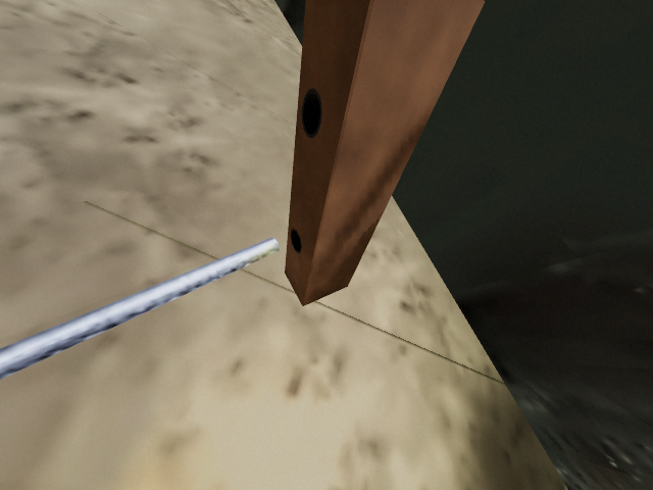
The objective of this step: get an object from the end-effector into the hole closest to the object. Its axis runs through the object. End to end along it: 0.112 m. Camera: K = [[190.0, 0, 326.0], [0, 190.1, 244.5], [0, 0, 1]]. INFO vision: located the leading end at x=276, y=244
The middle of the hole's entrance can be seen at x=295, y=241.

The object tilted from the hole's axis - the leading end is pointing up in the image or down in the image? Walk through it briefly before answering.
Leading end at x=276, y=244
50 mm back along its center line: x=102, y=319
If it were straight, that would be at x=93, y=288
The difference has a component of 31.8 px down in the image
At about 3.83 px/mm, that's 31.8 / 3.83 = 8.3 mm
Its back end leans asin(8.3 / 50) = 10° that way, so its leading end points up in the image
=> up
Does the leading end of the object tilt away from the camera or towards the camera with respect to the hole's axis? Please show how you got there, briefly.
If it were straight, the object would be seen about 75° from end-on
It's seen about 72° from end-on
Its back end leans 75 - 72 = 3° towards the camera, so its leading end points away from the camera
=> away
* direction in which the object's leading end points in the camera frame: [0.76, -0.39, 0.52]
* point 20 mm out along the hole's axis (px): x=246, y=253
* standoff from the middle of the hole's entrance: 8.8 mm
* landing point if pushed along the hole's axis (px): x=296, y=239
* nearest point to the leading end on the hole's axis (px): x=275, y=246
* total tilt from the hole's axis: 10°
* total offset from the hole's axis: 1.5 mm
